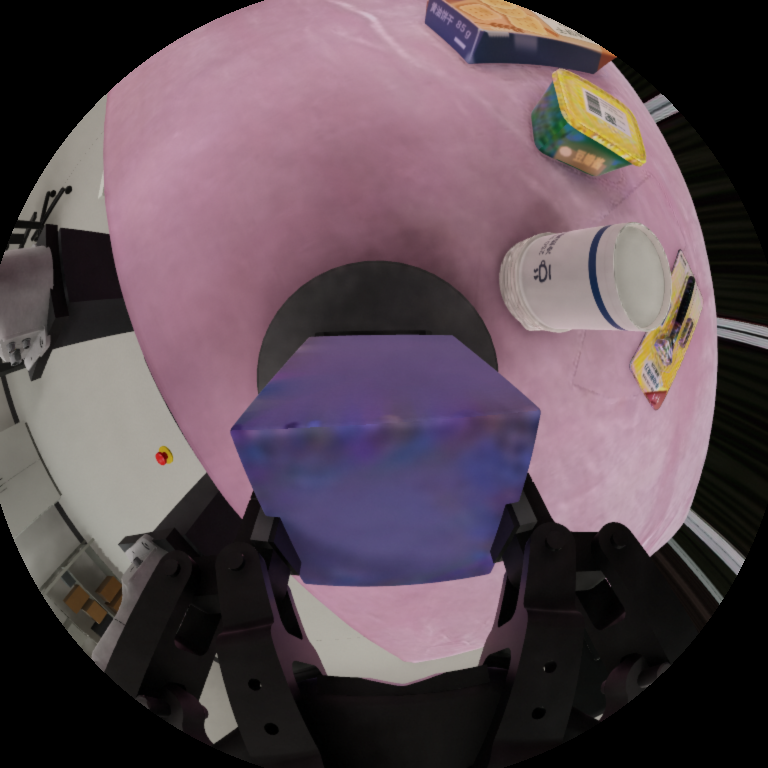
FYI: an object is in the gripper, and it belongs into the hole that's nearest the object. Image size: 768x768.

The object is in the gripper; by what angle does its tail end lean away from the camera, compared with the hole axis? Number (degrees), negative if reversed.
6.2

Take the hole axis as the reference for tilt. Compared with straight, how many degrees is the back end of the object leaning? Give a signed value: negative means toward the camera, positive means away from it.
+6.2°
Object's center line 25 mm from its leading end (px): (385, 433)
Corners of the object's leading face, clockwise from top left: (308, 336), (458, 334), (446, 461), (323, 464)
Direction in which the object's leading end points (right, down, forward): [-0.02, -0.37, 0.93]
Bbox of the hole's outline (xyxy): [314, 330, 436, 446]

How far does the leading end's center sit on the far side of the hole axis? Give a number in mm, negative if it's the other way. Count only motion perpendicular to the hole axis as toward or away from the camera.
-3

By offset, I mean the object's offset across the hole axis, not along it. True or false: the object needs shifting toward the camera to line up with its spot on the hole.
False
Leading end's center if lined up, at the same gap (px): (374, 412)

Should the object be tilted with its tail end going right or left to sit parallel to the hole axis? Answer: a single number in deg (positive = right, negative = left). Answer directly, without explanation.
-1.1

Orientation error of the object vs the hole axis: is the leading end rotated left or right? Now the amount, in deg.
1.1° left
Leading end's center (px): (384, 406)
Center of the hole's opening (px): (376, 392)
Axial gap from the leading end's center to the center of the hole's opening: 35 mm

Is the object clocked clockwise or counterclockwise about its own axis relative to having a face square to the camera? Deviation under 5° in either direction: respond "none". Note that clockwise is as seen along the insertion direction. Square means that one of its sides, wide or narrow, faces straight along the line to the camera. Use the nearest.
none
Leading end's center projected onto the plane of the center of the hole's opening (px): (384, 387)
